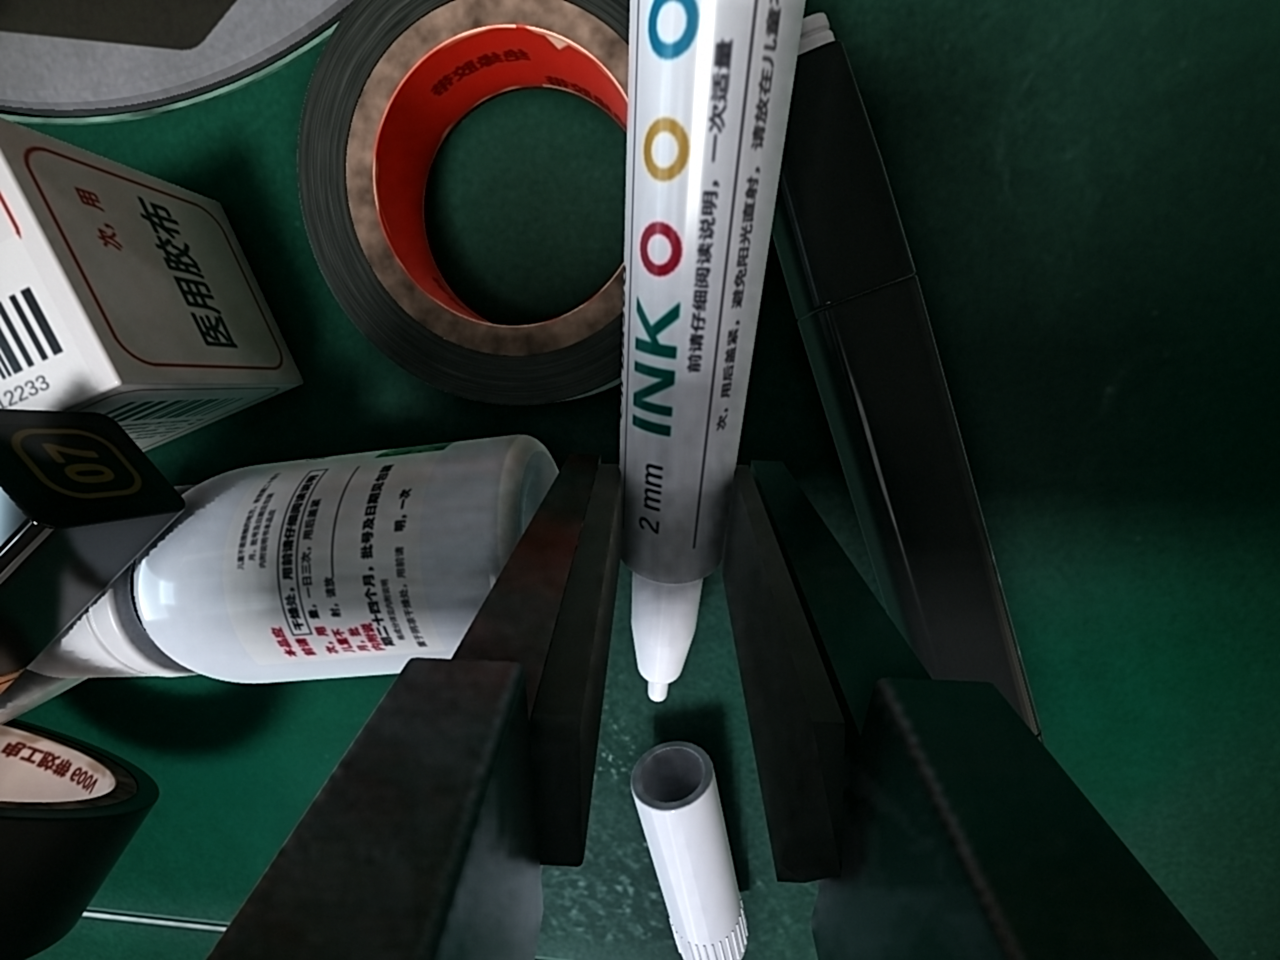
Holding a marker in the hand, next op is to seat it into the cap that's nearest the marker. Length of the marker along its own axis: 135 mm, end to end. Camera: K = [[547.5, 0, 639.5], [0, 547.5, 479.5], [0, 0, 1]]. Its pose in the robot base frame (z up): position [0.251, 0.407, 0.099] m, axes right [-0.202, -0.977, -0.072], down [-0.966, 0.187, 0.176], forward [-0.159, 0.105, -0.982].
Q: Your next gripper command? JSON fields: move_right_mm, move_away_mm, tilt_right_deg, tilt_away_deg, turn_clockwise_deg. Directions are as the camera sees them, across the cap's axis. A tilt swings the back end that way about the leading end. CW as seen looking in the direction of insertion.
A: {"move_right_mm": -0.8, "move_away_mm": -3.1, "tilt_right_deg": -12, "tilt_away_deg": 15, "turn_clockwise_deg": 0}
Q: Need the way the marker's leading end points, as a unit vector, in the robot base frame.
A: [-0.90, 0.25, -0.36]
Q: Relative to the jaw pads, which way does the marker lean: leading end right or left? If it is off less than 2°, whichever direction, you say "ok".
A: ok
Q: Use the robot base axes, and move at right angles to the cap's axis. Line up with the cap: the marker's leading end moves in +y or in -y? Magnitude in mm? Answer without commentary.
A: +y, 0.2 mm
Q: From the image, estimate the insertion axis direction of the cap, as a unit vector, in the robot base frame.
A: [-0.99, 0.00, -0.15]
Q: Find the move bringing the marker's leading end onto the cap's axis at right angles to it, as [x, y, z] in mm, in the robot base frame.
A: [-0.5, 0.2, 3.1]
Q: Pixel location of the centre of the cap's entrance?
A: (671, 773)
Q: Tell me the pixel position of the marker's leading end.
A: (657, 697)
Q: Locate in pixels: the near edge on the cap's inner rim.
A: (678, 800)
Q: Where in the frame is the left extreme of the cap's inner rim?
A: (640, 782)
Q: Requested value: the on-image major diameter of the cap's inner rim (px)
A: 64 px
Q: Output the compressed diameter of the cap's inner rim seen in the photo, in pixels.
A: 52 px
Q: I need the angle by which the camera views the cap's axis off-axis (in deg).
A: 44°
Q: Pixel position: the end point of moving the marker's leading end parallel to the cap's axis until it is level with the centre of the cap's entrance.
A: (672, 758)
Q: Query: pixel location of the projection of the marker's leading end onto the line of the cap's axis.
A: (655, 710)
